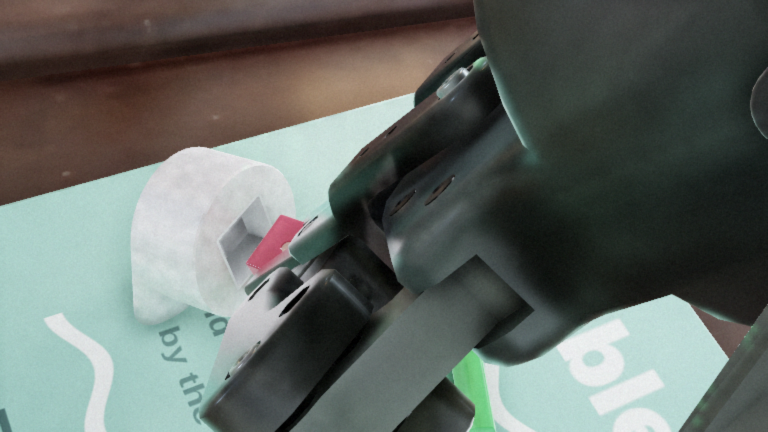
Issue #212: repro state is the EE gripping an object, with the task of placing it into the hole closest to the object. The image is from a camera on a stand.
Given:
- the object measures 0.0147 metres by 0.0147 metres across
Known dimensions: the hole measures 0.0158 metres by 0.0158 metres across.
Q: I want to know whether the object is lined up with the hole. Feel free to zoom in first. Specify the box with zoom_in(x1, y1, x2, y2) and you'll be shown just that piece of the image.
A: zoom_in(160, 150, 360, 350)
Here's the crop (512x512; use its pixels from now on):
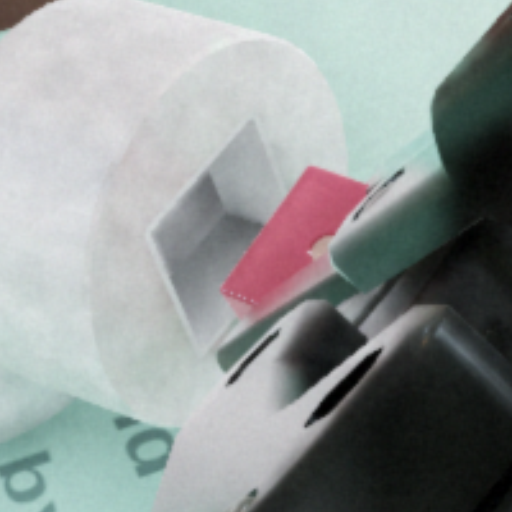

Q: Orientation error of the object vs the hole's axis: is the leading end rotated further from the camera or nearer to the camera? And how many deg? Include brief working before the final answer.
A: If it were straight, the object would be seen about 56° from end-on
It's seen about 53° from end-on
Its back end leans 56 - 53 = 3° nearer to the camera, so its leading end points further from the camera
Answer: further, 3 degrees

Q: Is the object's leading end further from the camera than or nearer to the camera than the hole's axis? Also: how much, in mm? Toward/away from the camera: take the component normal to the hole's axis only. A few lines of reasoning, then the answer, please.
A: Leading end at (293, 271), hole at (226, 234)
Gap along the axis ≈ 7.2 mm
Pushed straight in, it lands at (232, 251)
Its miss has a component of 10.2 px further from the camera
Scale that way ≈ 6.39 px/mm
Offset = 10.2 / 6.39 = 1.6 mm
Answer: further, 1.6 mm

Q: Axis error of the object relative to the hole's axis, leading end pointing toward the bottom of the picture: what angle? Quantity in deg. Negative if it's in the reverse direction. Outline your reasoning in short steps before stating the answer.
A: Leading end at (293, 271)
10 mm back along its center line: (378, 302)
If it were straight, that would be at (382, 299)
The difference has a component of 4.1 px toward the bottom of the picture
At about 11.27 px/mm, that's 4.1 / 11.27 = 0.4 mm
Its back end leans asin(0.4 / 10) = 2° that way, so its leading end points toward the top of the picture
Answer: -2

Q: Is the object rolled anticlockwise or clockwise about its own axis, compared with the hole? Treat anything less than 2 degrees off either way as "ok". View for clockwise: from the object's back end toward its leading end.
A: anticlockwise

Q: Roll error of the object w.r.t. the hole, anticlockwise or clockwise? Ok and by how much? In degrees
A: anticlockwise, 10 degrees

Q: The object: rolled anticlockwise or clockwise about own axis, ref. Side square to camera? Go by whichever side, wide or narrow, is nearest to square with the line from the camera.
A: clockwise

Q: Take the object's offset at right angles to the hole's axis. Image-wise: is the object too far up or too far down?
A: Too far down

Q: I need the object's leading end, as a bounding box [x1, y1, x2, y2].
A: [215, 161, 366, 378]
